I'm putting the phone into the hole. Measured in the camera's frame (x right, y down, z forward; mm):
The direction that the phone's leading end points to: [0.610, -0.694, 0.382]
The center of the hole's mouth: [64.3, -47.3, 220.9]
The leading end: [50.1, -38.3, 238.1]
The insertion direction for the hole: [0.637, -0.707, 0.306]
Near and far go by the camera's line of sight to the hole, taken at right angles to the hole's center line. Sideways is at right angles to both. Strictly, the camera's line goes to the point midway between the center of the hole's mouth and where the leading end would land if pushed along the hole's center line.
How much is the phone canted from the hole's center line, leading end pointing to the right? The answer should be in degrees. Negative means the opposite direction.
-1
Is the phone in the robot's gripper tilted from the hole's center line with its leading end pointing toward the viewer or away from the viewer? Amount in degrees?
5° away
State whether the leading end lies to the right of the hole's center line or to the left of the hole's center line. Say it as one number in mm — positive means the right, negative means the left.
-6
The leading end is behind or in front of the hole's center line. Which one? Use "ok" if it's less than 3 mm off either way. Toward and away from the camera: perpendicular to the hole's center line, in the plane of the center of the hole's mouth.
behind
